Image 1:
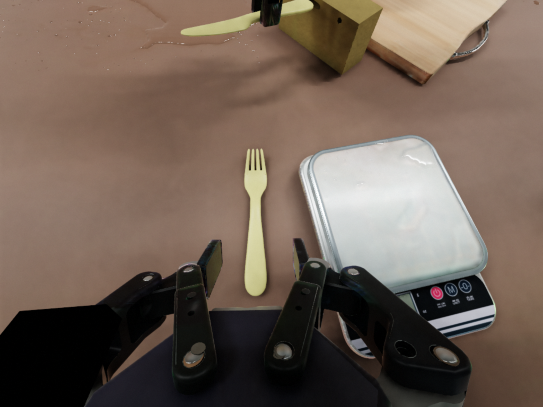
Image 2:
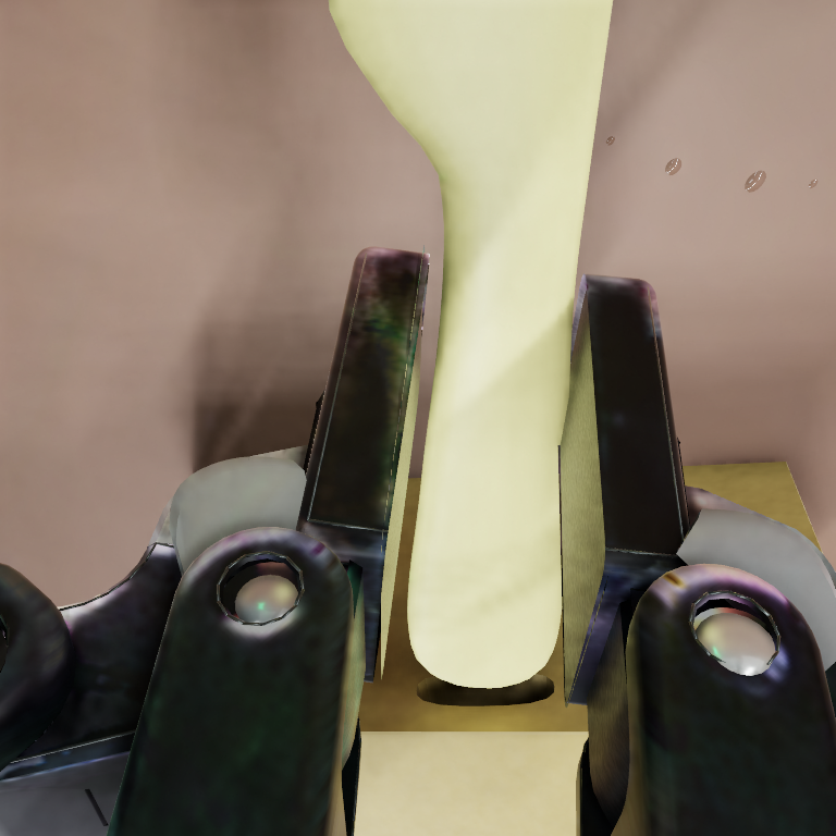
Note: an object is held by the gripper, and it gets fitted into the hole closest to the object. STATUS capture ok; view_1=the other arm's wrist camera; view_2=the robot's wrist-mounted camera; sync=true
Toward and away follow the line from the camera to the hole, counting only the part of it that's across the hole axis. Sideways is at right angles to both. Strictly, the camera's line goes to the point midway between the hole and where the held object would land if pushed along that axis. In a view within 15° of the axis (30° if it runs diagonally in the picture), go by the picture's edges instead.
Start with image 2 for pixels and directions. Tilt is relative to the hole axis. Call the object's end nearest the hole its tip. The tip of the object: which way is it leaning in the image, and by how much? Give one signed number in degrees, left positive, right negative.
7°

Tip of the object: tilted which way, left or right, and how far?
7° to the left

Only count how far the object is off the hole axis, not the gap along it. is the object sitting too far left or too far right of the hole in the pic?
too far left

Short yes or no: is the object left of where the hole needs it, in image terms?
Yes

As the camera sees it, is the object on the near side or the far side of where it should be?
the near side

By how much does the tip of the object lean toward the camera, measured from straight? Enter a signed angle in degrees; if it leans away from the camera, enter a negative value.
-9°

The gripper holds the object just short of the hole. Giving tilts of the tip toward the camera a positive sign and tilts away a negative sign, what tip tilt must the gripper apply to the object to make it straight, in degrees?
+9°

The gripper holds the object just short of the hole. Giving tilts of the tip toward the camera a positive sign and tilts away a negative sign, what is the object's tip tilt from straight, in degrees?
-9°
